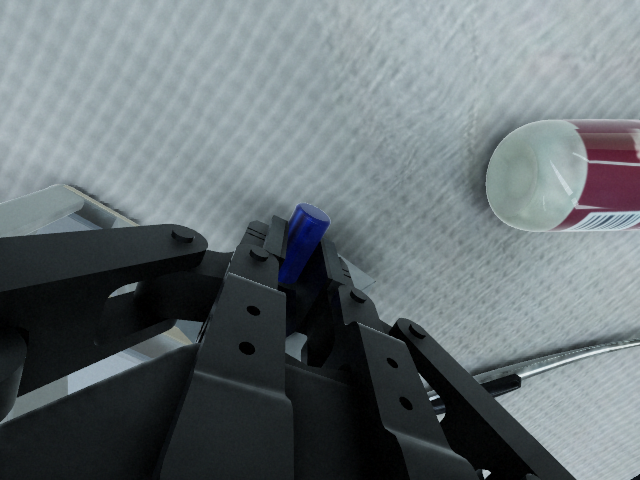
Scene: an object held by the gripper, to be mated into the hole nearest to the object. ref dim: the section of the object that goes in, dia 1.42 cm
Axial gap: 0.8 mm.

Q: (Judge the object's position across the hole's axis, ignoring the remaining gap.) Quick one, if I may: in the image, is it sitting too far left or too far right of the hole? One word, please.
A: left
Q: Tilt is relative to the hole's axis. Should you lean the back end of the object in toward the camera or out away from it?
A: away
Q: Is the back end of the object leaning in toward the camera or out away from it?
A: toward
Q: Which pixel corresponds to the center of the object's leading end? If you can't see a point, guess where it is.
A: (281, 272)
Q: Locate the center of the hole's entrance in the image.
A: (284, 275)
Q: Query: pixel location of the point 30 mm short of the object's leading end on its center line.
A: (314, 212)
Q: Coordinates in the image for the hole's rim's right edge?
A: (304, 285)
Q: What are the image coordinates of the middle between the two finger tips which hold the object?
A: (292, 255)
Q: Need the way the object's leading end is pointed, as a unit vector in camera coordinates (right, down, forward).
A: [-0.47, 0.80, 0.38]
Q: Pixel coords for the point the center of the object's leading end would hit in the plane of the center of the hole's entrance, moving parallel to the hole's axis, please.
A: (280, 274)
